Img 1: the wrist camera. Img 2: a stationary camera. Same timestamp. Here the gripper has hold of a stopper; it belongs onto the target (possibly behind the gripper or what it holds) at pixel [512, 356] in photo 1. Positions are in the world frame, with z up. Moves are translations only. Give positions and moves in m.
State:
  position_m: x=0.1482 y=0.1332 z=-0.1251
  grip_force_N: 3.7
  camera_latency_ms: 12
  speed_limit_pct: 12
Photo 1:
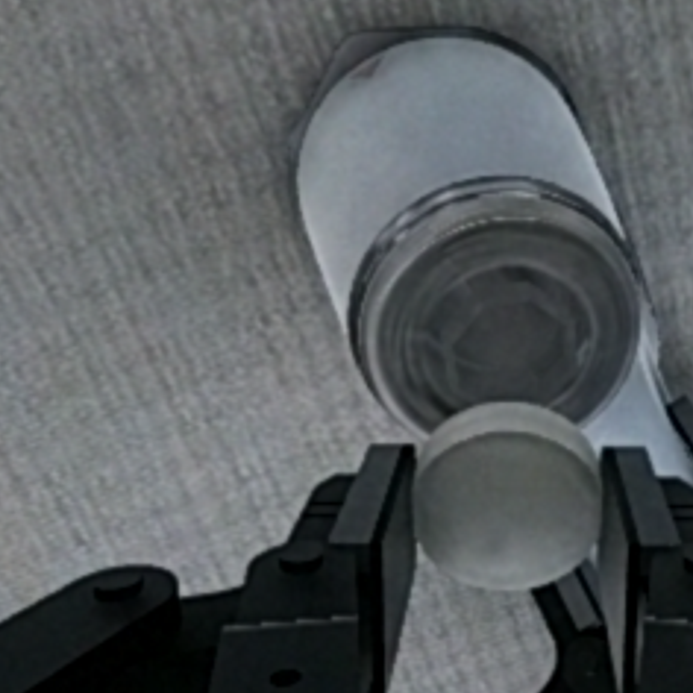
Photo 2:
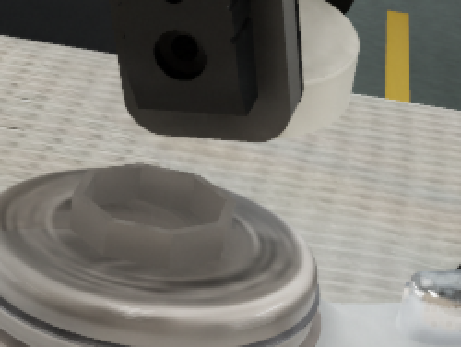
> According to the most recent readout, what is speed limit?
12%
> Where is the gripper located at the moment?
x=0.1482 y=0.1332 z=-0.1251
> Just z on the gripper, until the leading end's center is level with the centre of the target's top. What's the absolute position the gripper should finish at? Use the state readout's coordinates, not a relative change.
x=0.1482 y=0.1332 z=-0.1476
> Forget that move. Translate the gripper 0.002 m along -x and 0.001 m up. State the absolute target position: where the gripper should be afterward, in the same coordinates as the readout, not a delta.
x=0.1462 y=0.1332 z=-0.1241
